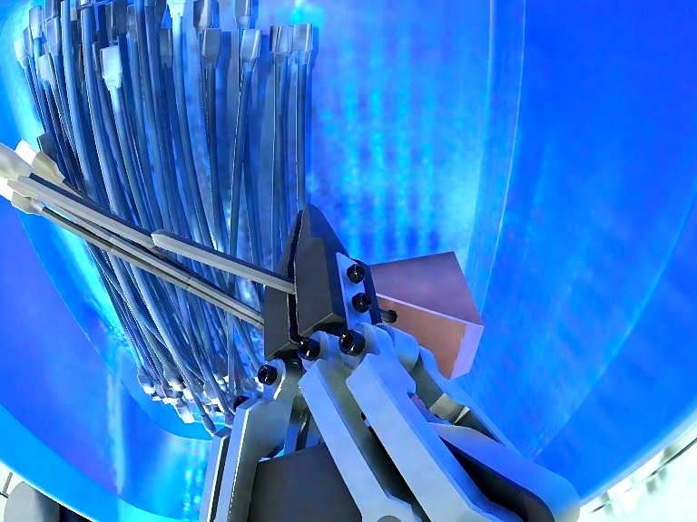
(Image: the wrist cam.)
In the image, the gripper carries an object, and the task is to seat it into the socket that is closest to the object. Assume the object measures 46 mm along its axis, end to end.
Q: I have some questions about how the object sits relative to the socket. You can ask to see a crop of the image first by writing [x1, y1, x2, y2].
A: [330, 260, 430, 360]
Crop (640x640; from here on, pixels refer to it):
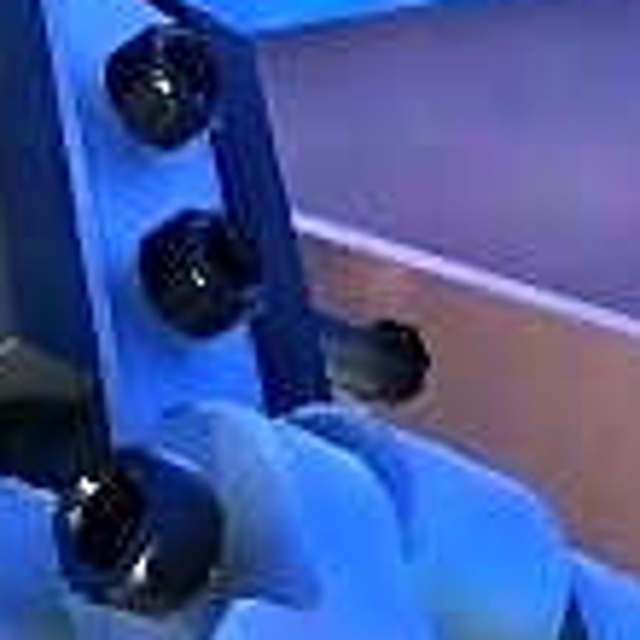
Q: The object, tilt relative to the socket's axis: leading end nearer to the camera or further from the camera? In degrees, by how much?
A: Hard to tell from this view: somewhere between 41° nearer and 2° further. I'd look again from closer, or from another side.
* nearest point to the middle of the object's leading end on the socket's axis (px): (384, 363)
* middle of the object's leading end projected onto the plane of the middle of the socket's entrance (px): (356, 359)
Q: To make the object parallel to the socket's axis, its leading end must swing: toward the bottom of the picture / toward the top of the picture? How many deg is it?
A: Unclear from this view: probably between 35° up and 6° down. A closer look or another angle would help.
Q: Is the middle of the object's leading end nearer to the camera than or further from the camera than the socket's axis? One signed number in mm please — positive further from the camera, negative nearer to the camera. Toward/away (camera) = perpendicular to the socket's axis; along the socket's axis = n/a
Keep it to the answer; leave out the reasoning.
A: 2.0
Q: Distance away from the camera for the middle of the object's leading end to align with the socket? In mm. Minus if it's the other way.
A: -2.0
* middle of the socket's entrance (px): (387, 363)
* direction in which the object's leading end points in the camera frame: [0.66, 0.30, 0.69]
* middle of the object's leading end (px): (354, 359)
